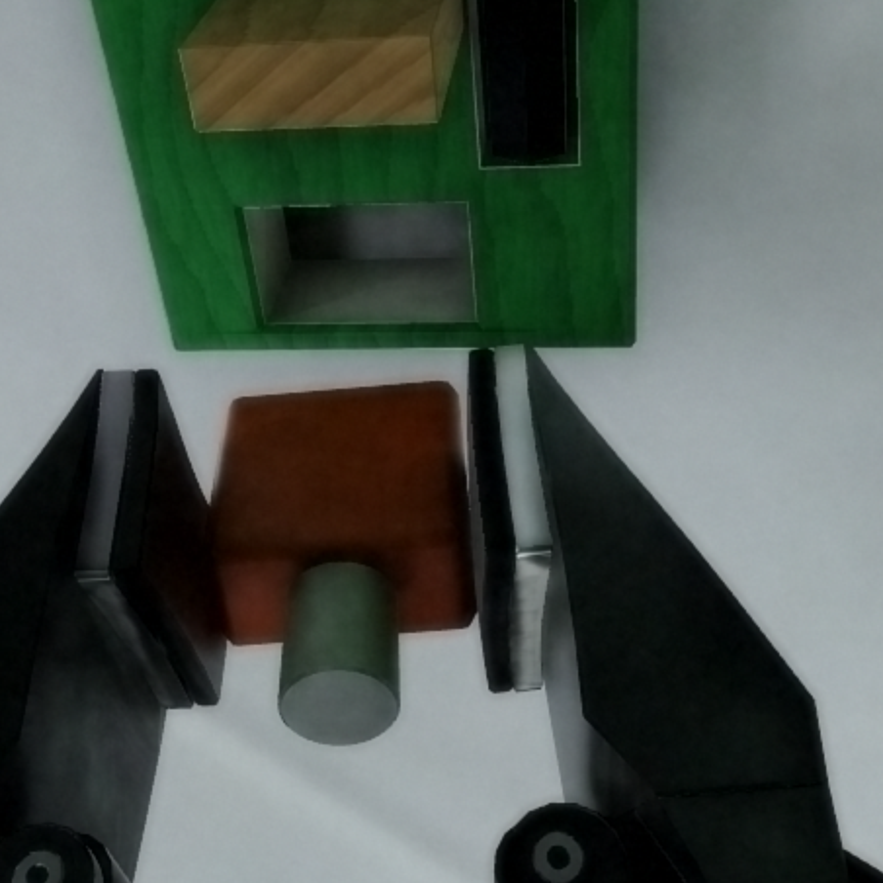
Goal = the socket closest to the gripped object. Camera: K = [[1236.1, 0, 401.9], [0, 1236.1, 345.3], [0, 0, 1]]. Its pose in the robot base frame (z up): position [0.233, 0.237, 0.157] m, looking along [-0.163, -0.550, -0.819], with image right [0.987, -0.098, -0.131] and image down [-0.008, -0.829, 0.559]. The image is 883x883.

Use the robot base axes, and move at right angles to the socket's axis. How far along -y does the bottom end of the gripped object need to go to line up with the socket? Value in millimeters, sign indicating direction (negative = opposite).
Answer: -7

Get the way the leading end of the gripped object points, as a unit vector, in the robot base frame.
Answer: [-0.15, 0.03, -0.99]

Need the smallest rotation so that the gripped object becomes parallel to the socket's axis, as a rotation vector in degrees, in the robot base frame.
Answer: [-2, -8, 0]

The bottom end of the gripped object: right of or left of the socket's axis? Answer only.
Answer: right

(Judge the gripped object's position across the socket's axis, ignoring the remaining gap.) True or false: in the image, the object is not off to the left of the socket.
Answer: True

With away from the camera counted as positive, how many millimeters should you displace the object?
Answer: -6 mm

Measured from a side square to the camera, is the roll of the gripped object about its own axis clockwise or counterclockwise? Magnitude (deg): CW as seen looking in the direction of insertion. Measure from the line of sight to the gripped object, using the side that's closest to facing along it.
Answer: counterclockwise, 8 degrees

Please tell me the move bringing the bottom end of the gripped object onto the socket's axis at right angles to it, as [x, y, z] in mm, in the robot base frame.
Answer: [-1.1, 7.2, 0.0]
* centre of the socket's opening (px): [360, 269]
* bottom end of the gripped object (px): [347, 430]
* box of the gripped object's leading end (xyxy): [228, 371, 460, 485]
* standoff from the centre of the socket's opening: 21 mm
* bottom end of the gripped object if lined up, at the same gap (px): [328, 374]
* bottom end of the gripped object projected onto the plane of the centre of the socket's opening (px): [377, 321]
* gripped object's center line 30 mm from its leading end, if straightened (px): [288, 646]
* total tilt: 9 degrees
